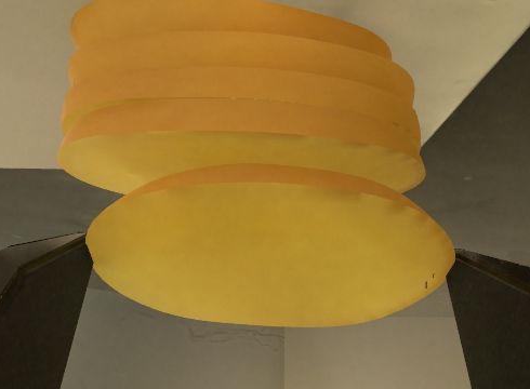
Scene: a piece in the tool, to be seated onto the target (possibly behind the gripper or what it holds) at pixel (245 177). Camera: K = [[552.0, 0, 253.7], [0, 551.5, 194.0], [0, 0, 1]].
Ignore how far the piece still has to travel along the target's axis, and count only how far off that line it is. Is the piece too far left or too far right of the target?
right
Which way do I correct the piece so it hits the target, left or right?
left
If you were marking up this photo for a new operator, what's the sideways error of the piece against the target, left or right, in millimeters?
Right, 5 mm
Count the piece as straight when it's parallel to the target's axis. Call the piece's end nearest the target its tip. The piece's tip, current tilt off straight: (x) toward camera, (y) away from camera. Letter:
y
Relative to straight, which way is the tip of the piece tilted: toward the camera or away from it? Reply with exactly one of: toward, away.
away
